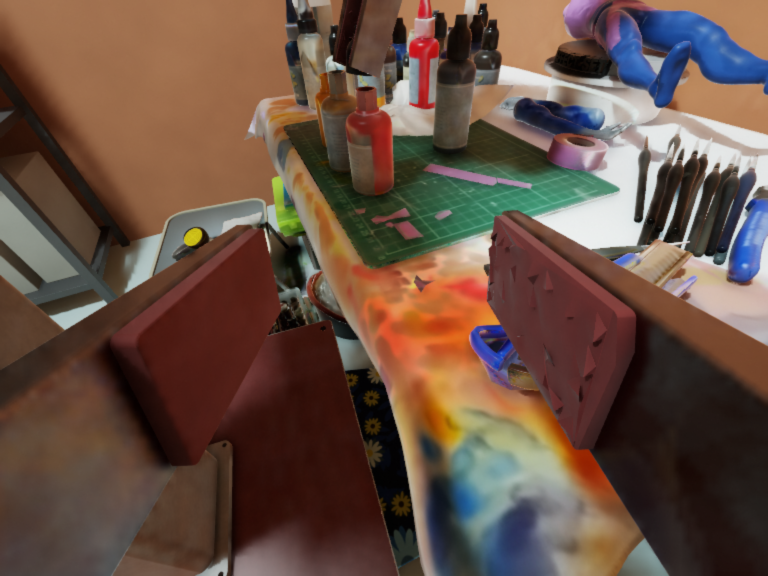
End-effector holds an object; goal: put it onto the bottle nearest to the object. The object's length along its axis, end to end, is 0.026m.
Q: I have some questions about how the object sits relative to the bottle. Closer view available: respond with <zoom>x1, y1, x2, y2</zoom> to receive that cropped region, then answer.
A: <zoom>310, 20, 410, 120</zoom>
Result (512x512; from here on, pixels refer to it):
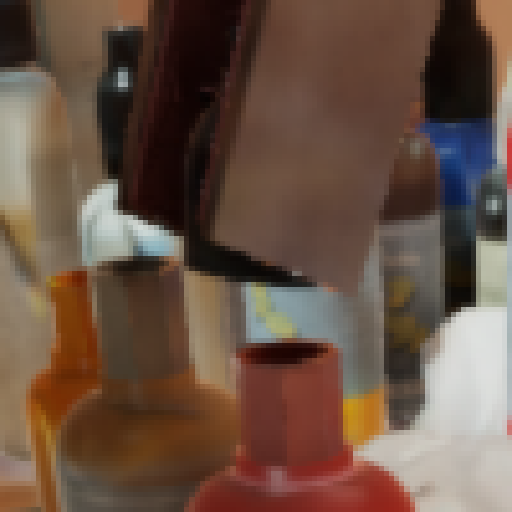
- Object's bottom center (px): (252, 277)
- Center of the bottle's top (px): (286, 352)
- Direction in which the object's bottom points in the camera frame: [-0.13, 0.79, 0.60]
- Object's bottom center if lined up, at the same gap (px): (281, 287)
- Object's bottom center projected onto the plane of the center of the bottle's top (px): (257, 341)
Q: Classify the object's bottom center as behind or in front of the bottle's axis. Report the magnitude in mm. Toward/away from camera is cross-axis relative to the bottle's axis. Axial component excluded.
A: Hard to tell from this view: somewhere between 2.0 mm behind and 13.0 mm behind. I'd look again from closer, or from another side.
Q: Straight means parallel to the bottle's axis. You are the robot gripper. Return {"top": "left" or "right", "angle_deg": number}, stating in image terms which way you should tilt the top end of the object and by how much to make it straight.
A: {"top": "left", "angle_deg": 10}
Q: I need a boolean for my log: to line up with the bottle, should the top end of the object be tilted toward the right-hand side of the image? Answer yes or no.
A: no
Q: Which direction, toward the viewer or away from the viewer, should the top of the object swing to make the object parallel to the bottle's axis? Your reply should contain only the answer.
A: Toward
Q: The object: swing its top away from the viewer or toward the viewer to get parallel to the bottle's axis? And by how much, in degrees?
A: Toward, 7 degrees
